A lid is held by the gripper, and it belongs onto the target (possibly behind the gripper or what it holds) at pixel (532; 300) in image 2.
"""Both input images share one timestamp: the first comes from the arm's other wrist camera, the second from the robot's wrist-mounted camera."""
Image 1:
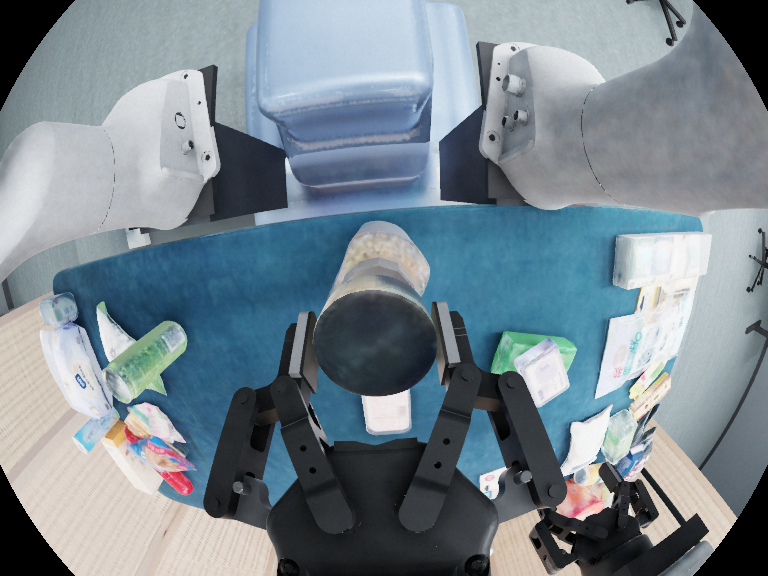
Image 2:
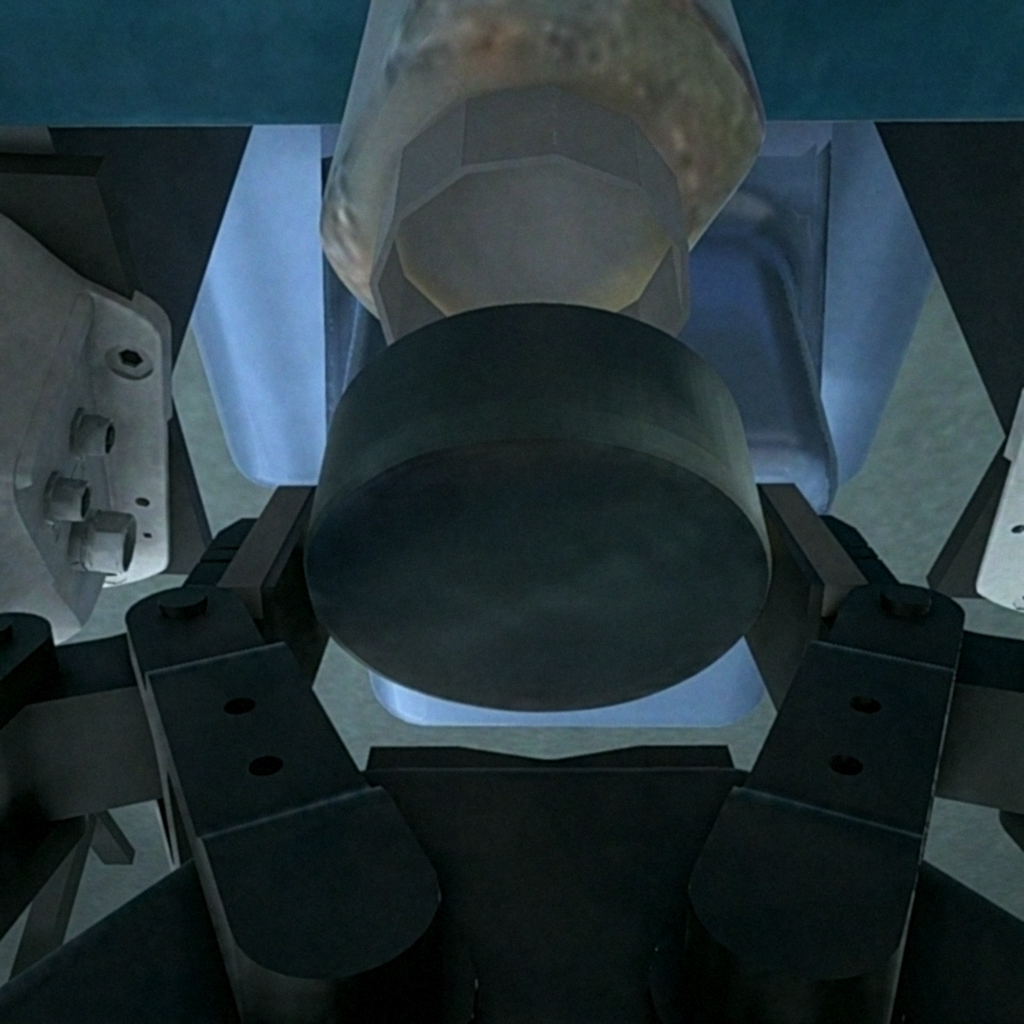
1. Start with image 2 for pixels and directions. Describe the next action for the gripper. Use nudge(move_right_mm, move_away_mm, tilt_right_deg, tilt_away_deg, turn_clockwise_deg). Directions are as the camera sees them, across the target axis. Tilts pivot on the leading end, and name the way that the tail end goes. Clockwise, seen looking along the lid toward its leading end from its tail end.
nudge(-0.3, -0.6, 0, 0, 0)
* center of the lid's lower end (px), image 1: [375, 327]
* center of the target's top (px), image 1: [376, 303]
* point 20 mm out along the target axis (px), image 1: [376, 315]
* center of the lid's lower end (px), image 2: [535, 466]
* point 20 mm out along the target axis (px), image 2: [532, 379]
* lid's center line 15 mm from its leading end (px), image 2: [537, 545]
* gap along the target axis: 0.0384 m
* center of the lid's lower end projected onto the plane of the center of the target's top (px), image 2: [534, 302]
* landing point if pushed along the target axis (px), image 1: [376, 302]
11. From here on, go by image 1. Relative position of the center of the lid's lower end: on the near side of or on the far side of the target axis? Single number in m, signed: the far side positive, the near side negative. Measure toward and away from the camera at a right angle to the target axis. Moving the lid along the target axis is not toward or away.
-0.0005
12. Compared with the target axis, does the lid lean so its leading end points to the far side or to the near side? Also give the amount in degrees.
0°
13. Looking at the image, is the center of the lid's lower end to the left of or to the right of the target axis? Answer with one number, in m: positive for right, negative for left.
-0.0004
